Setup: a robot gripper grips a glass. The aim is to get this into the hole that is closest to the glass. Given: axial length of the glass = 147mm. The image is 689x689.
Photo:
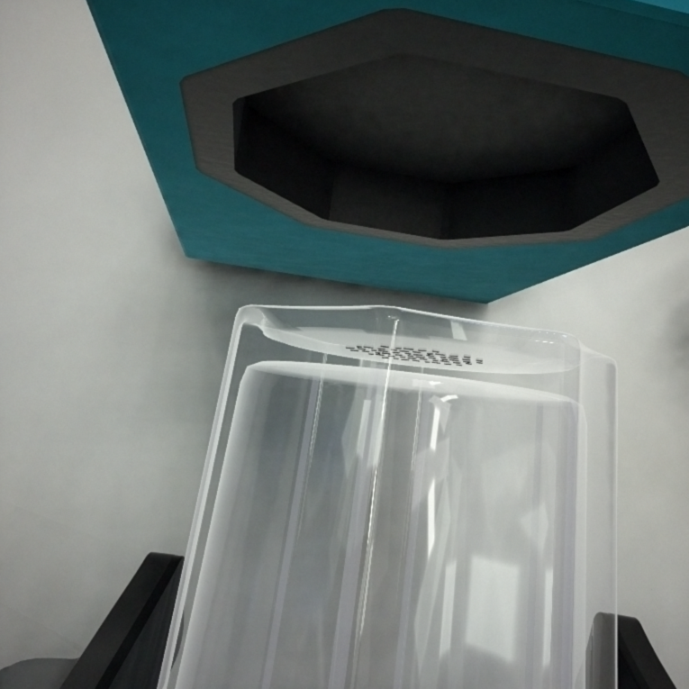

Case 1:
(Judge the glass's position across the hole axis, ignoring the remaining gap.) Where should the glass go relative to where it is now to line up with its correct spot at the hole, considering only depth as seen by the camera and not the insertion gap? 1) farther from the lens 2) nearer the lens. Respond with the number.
2

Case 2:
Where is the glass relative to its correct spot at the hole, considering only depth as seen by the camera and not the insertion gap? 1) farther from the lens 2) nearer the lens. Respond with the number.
1

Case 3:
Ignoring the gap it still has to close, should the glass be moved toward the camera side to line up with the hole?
Yes
